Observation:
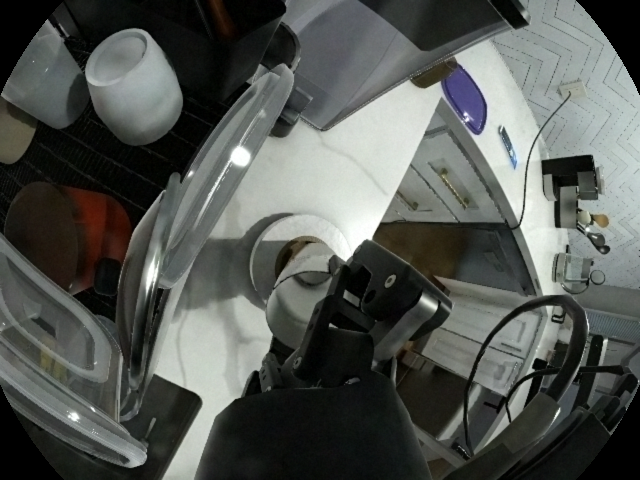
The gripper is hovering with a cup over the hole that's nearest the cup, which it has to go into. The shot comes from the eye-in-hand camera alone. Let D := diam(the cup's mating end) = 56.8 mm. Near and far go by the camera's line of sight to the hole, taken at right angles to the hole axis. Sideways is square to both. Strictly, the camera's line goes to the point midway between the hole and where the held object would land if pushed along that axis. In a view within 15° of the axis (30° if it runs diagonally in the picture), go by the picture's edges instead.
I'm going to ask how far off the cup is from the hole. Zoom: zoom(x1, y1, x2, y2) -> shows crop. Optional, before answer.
zoom(230, 180, 410, 360)
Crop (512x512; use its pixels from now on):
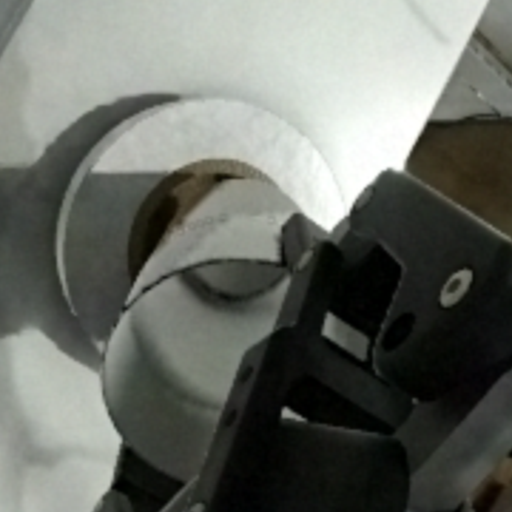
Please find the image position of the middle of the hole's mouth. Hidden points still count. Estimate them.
(217, 251)
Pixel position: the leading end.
(239, 244)
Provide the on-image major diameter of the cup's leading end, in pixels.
127 px
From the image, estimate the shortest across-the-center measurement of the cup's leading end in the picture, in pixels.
119 px
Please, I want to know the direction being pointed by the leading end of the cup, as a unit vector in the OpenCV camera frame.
[-0.03, -0.26, 0.96]
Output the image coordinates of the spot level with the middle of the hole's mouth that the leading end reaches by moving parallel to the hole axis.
(227, 240)
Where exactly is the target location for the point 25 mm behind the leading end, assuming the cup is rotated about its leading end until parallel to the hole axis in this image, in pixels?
(267, 255)
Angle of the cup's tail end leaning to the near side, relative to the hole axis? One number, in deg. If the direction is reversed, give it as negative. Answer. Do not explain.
15
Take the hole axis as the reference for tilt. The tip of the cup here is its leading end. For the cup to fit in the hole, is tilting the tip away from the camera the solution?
No
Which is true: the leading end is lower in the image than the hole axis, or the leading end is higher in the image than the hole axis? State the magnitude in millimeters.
Higher, 5.8 mm
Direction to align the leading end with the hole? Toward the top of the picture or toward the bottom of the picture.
Down
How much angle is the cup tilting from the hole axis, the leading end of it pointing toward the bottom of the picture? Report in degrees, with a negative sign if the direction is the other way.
-20
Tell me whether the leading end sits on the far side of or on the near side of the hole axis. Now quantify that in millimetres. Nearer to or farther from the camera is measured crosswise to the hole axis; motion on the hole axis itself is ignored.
Far side, 2.1 mm
